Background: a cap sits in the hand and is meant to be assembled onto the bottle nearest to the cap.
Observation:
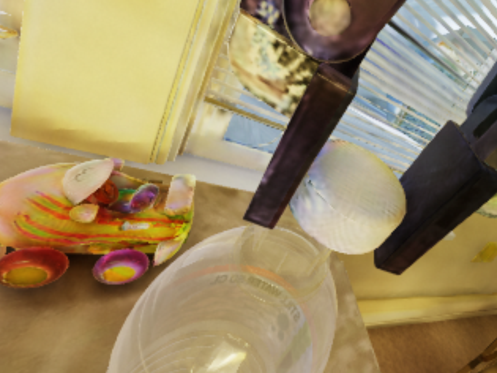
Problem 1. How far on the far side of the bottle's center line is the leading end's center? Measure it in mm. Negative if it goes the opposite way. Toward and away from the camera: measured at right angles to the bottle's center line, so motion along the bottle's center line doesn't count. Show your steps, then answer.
Leading end at (341, 203), bottle at (301, 227)
Gap along the axis ≈ 17.1 mm
Pushed straight on, it lands at (312, 249)
Its miss has a component of 13.5 px towards the camera
Scale that way ≈ 2.31 px/mm
Offset = 13.5 / 2.31 = 5.8 mm
Final answer: -5.8
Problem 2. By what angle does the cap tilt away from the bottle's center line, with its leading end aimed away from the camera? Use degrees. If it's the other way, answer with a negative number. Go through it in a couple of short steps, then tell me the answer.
If it were straight, the cap would be seen about 61° from end-on
It's seen about 49° from end-on
Its upper end leans 61 - 49 = 12° towards the camera, so its leading end points away from the camera
Final answer: 12
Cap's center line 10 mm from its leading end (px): (360, 177)
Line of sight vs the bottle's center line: 53°
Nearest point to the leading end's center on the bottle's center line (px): (327, 183)
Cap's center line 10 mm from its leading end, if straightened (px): (360, 173)
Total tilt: 13°
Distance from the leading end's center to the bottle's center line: 8.4 mm
